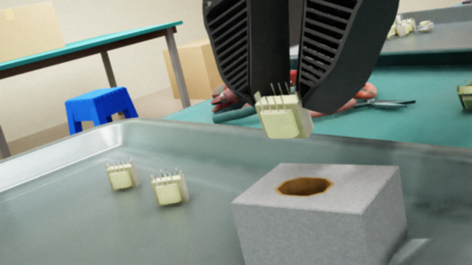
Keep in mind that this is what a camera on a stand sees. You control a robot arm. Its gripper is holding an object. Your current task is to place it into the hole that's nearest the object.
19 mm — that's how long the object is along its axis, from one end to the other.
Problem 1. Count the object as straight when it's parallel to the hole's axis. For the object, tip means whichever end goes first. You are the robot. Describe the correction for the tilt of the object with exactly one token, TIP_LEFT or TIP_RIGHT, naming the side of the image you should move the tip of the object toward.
TIP_LEFT
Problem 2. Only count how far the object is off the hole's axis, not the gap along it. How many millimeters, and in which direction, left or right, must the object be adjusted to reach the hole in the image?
1.3 mm, right
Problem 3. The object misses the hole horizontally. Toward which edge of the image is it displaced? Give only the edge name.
left
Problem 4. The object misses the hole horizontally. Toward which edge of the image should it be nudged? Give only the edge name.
right
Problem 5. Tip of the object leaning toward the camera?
No
